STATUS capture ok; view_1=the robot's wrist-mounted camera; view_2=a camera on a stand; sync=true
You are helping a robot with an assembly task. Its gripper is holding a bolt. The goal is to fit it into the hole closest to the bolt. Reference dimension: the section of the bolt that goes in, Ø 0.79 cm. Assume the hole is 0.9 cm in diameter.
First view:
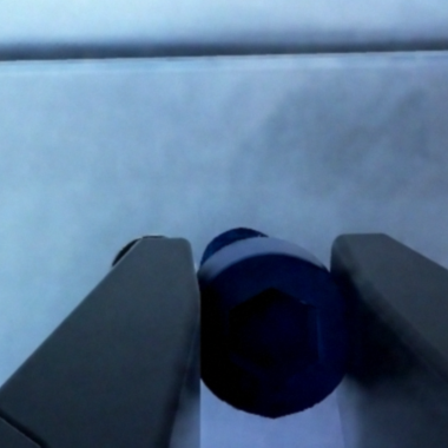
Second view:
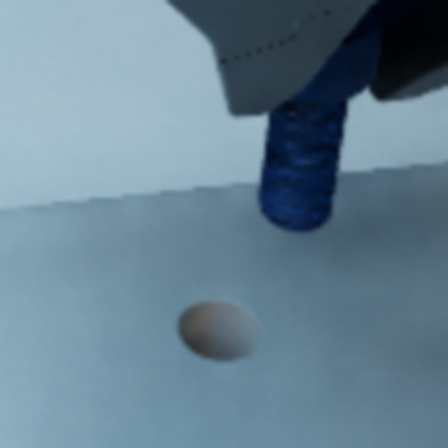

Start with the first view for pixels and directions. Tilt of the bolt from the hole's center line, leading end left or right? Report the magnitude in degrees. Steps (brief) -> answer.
Leading end at (241, 268)
20 mm back along its center line: (262, 313)
If it were straight, that would be at (266, 312)
The difference has a component of 4.4 px left
At about 12.66 px/mm, that's 4.4 / 12.66 = 0.3 mm
Its tail end leans asin(0.3 / 20) = 1° that way, so its leading end points right
=> right, 1 degree
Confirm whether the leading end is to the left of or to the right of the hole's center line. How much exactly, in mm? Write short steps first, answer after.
Leading end at (241, 268), hole at (153, 278)
Gap along the axis ≈ 14.4 mm
Pushed straight in, it lands at (227, 245)
Its miss has a component of 73.7 px right
Scale that way ≈ 9.57 px/mm
Offset = 73.7 / 9.57 = 7.7 mm
=> right, 7.7 mm
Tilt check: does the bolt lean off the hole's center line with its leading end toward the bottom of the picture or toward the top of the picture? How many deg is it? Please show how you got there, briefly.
Leading end at (241, 268)
20 mm back along its center line: (262, 313)
If it were straight, that would be at (266, 312)
The difference has a component of 1.6 px toward the bottom of the picture
At about 12.53 px/mm, that's 1.6 / 12.53 = 0.1 mm
Its tail end leans asin(0.1 / 20) = 0° that way
=> 0 degrees
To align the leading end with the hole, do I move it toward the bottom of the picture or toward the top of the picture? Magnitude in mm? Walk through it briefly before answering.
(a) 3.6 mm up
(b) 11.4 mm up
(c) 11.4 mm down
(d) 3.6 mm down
Leading end at (241, 268), hole at (153, 278)
Gap along the axis ≈ 14.4 mm
Pushed straight in, it lands at (227, 245)
Its miss has a component of 33.7 px toward the top of the picture
Scale that way ≈ 9.49 px/mm
Offset = 33.7 / 9.49 = 3.6 mm
=> d
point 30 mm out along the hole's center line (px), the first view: (166, 343)
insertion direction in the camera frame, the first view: [0.01, -0.05, 1.00]
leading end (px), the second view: (294, 206)
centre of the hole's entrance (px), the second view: (219, 329)
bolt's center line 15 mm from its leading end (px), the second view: (309, 101)
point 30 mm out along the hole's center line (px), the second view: (248, 125)
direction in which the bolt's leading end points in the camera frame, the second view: [0.03, 0.77, 0.63]
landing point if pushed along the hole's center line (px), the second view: (279, 299)
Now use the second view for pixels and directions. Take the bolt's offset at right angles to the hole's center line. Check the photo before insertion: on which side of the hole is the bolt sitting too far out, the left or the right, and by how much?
The right, 6.0 mm
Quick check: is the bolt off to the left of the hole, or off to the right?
It's off to the right.
